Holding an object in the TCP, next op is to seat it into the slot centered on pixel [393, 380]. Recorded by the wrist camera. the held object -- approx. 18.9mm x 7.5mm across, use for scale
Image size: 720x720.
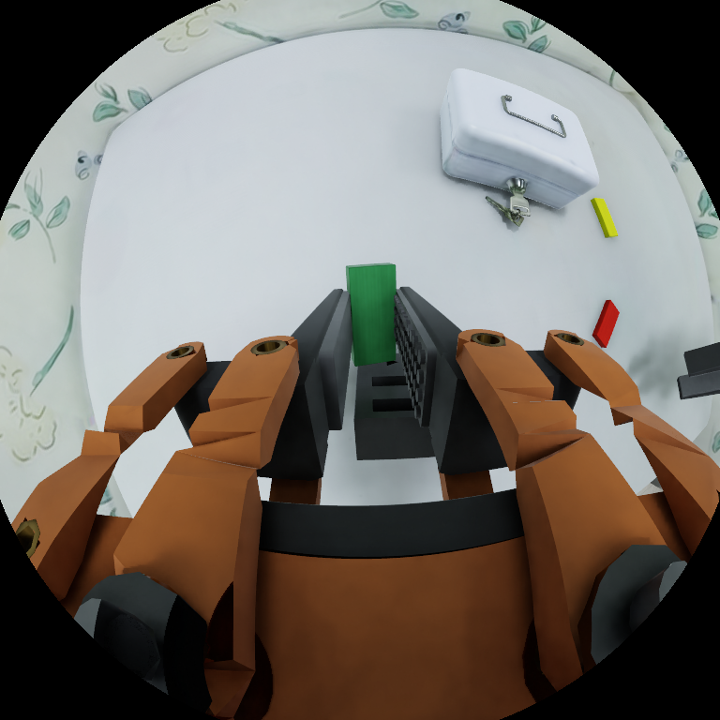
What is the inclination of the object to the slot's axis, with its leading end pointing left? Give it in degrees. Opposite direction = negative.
-0.3
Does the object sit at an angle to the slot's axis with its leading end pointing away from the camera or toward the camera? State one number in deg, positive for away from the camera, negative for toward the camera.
-0.4
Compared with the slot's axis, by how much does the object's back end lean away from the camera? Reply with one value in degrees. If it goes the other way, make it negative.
0.4
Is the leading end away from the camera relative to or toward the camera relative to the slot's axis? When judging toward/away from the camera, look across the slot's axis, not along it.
Away
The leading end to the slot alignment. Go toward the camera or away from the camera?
Toward
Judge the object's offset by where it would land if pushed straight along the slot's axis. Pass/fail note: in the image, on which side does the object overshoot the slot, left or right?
Left
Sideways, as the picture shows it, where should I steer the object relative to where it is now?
Further right
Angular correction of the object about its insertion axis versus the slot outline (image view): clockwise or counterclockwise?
clockwise
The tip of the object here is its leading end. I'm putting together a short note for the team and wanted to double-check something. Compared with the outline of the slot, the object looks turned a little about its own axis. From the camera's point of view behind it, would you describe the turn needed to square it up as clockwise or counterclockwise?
Clockwise
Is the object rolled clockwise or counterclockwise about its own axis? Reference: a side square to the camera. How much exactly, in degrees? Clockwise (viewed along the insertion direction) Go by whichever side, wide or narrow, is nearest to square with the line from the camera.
Counterclockwise, 15.2°
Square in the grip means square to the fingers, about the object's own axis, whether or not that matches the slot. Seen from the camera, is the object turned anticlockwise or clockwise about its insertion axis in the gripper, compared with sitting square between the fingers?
Anticlockwise
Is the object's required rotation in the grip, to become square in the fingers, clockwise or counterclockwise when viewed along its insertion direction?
Clockwise
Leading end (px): (373, 360)
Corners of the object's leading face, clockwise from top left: (351, 359), (390, 353), (396, 360), (355, 367)
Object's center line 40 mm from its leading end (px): (370, 270)
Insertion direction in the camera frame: [0.04, 0.88, 0.47]
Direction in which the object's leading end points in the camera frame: [0.05, 0.88, 0.46]
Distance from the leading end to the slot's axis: 0.0095 m
